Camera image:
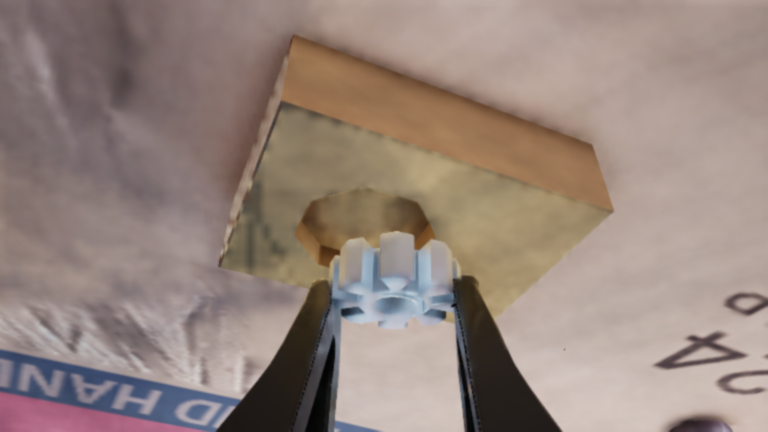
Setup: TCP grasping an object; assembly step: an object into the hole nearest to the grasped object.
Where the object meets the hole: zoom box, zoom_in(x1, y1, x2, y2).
zoom_in(210, 42, 600, 432)
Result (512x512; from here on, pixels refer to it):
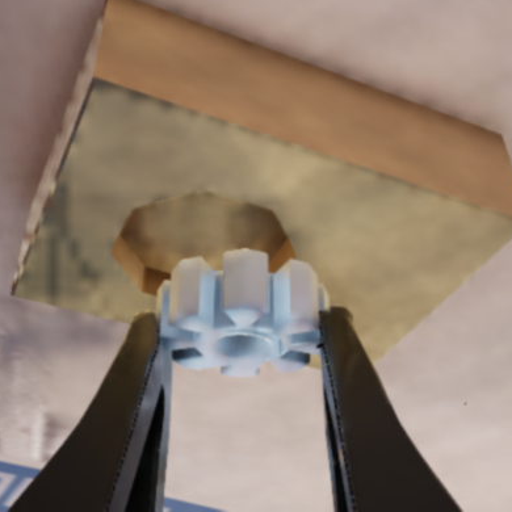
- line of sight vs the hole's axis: 51°
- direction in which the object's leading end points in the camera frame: [0.02, -0.85, 0.52]

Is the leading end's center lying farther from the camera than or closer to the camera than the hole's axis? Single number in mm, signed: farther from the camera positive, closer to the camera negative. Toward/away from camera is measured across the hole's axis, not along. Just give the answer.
-2.1
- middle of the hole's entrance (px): [203, 254]
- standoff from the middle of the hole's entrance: 10.4 mm
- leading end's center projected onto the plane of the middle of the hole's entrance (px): [242, 247]
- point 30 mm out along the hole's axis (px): [199, 384]

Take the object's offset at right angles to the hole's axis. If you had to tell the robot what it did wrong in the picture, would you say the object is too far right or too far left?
I'd say it's too far right.

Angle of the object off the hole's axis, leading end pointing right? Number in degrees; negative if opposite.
1
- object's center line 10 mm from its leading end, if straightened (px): [243, 332]
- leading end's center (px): [243, 289]

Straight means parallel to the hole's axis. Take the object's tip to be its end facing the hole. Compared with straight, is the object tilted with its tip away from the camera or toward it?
It's tilted with its tip toward the camera.

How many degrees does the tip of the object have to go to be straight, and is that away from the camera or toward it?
10°, away from the camera
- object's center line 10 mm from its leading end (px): [242, 337]
